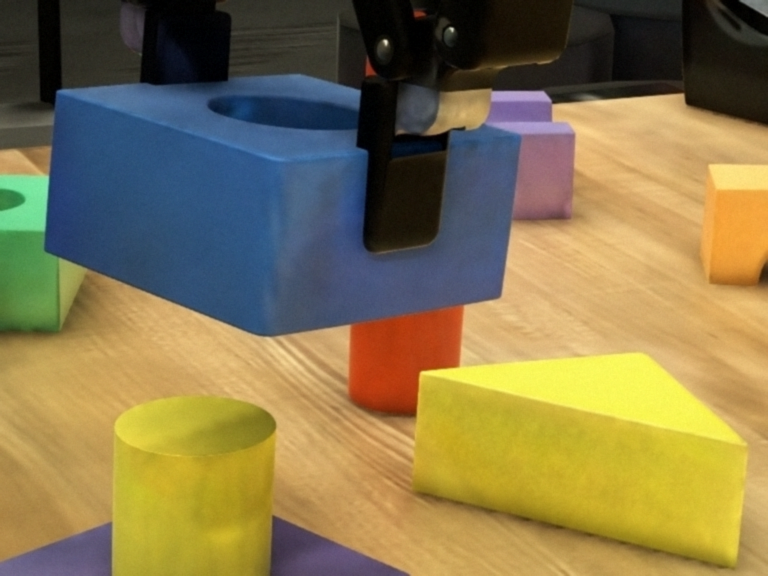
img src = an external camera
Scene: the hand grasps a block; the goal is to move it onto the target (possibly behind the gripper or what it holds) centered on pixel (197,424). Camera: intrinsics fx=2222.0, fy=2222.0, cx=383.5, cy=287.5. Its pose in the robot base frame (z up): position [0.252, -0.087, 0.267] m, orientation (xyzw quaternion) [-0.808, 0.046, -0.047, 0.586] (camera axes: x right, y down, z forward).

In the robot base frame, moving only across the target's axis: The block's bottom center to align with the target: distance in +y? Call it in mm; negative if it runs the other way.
3.6

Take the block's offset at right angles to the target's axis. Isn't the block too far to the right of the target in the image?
Yes

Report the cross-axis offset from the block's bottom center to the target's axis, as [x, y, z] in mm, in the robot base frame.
[-17.9, 3.6, 0.0]

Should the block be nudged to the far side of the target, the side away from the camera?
Yes

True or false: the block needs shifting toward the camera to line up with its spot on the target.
False

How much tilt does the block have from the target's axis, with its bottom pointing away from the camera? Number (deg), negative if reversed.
-3

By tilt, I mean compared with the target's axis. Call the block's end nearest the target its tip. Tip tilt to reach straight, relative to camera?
3° away from the camera.

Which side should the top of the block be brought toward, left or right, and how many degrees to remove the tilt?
Left, 5°

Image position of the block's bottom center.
[275, 275]

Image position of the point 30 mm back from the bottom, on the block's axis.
[288, 146]

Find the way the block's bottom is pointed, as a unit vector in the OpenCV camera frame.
[-0.11, 0.96, 0.25]

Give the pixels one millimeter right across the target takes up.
4.3

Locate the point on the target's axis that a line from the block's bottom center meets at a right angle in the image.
[196, 271]

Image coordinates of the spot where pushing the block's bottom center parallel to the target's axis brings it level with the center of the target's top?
[274, 427]
